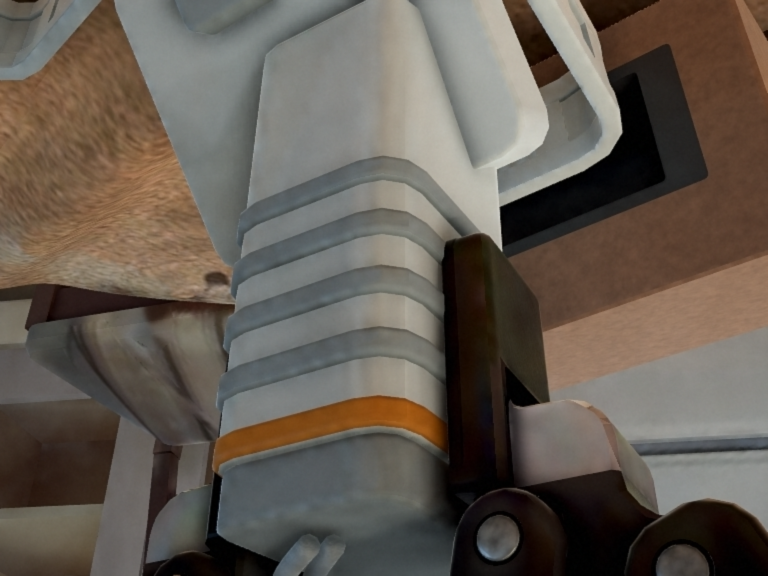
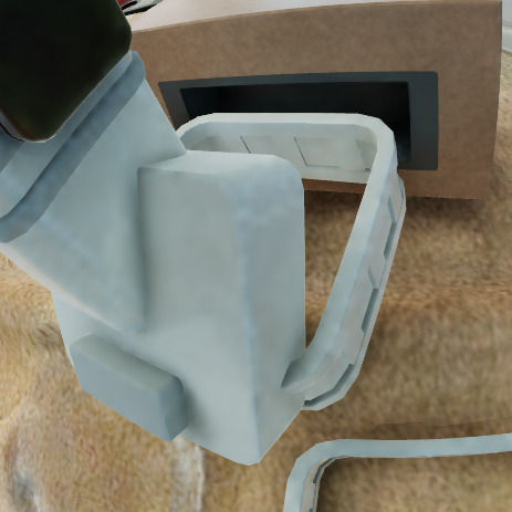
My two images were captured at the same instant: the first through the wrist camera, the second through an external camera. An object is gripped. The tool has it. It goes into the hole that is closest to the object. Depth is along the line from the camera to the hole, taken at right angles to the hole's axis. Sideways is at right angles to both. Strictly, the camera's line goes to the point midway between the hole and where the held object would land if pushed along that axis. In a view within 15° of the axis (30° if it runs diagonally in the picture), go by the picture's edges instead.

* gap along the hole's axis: 0.52 cm
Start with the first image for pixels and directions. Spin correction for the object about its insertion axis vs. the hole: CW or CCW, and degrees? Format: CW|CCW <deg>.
CW 4
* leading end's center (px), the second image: [293, 142]
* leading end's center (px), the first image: [479, 172]
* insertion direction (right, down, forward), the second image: [0.32, -0.61, 0.73]
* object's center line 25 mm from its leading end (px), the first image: [428, 110]
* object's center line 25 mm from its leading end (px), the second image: [263, 203]
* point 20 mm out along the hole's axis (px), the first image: [456, 160]
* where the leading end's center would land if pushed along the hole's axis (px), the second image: [298, 133]
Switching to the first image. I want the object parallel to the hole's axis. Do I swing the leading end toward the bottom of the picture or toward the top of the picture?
up
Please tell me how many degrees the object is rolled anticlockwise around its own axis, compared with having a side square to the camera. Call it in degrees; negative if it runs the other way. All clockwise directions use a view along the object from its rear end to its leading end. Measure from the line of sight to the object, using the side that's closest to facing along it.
-22
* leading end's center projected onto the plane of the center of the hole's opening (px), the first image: [490, 179]
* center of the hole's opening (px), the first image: [500, 191]
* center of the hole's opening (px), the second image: [290, 122]
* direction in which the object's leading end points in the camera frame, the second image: [0.36, -0.74, 0.57]
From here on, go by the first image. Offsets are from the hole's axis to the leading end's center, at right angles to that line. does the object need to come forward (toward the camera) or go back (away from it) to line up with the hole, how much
forward, 4.5 mm
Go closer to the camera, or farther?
Closer.
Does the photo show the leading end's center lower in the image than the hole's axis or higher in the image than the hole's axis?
higher
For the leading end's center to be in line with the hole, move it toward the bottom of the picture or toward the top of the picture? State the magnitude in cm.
0.09 cm down
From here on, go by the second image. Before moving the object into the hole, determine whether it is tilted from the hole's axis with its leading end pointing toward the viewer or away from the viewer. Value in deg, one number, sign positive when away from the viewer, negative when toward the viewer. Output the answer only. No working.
-12
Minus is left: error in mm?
4.0 mm
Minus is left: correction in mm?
-4.0 mm
